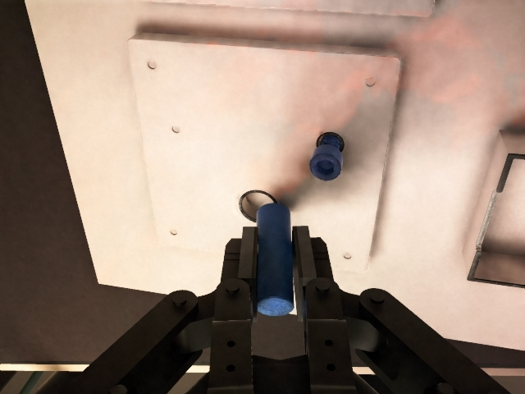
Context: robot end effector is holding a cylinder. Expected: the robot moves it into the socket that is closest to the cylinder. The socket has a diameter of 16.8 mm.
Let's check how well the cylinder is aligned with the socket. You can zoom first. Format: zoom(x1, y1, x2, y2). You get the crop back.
zoom(200, 150, 390, 340)
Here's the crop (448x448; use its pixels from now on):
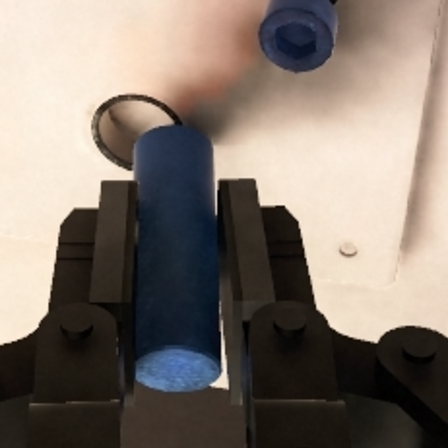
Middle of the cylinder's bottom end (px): [173, 149]
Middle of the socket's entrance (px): [138, 134]
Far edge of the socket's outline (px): [128, 164]
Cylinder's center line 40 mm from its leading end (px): [175, 324]
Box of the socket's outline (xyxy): [98, 100, 178, 166]
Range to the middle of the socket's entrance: 23.9 cm
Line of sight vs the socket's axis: 37.9°
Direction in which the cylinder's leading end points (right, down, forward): [0.01, -0.74, 0.67]
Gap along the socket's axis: 5.7 mm
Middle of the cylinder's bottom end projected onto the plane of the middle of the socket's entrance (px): [178, 132]
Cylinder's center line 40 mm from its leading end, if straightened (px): [130, 287]
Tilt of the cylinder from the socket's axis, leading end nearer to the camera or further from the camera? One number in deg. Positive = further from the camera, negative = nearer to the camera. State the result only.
-10.2
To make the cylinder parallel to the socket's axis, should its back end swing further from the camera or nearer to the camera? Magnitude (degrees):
Nearer, 10.2°
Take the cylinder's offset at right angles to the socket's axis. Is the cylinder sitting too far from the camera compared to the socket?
No
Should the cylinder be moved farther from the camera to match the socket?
Yes
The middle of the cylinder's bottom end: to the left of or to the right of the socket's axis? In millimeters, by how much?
Right, 7.7 mm
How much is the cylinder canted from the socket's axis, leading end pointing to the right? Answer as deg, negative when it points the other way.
-13.8
